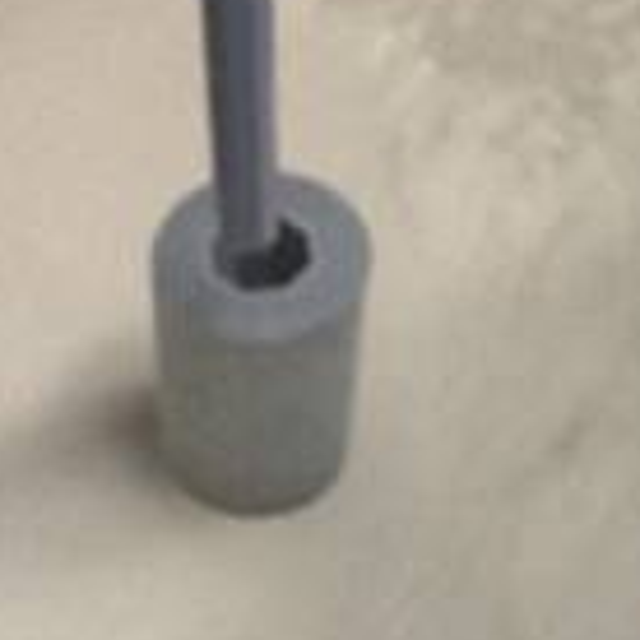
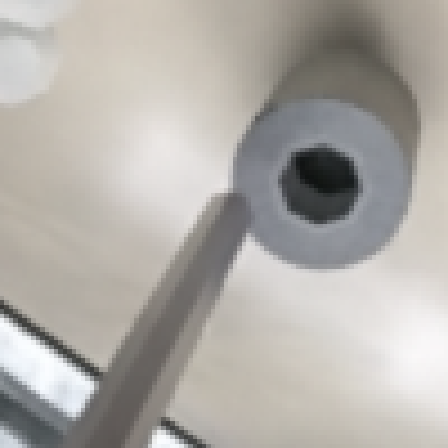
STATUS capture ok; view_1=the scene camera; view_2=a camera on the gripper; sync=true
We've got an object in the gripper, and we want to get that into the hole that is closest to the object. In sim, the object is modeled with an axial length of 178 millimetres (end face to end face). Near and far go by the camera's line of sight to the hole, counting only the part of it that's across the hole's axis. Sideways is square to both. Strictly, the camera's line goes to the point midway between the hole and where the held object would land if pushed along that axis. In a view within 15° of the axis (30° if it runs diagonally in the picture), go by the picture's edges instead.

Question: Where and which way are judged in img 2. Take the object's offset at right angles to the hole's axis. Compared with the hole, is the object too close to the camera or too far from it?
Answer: Too far

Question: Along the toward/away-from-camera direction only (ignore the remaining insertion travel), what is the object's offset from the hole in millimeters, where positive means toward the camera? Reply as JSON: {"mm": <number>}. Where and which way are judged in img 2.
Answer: {"mm": -5.1}

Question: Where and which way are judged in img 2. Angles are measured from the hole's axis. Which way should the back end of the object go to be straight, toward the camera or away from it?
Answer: Away from the camera, by 4°.

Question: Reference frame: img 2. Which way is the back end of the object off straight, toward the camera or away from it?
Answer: Toward the camera, by 4°.
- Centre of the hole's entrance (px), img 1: (260, 252)
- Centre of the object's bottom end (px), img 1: (247, 236)
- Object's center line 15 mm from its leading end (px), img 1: (242, 134)
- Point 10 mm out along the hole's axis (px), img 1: (262, 196)
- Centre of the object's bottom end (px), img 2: (229, 213)
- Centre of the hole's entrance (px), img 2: (320, 185)
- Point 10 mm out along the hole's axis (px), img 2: (313, 202)
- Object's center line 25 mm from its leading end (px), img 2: (206, 256)
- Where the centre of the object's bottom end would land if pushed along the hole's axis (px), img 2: (245, 185)
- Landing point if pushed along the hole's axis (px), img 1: (245, 324)

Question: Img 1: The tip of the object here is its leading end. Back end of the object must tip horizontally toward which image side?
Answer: Right

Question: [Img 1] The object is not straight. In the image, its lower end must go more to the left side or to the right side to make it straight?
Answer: left

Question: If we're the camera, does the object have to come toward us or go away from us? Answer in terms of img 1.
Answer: away from us

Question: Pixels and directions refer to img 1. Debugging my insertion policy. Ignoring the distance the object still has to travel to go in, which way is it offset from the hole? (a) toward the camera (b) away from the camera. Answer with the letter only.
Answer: a
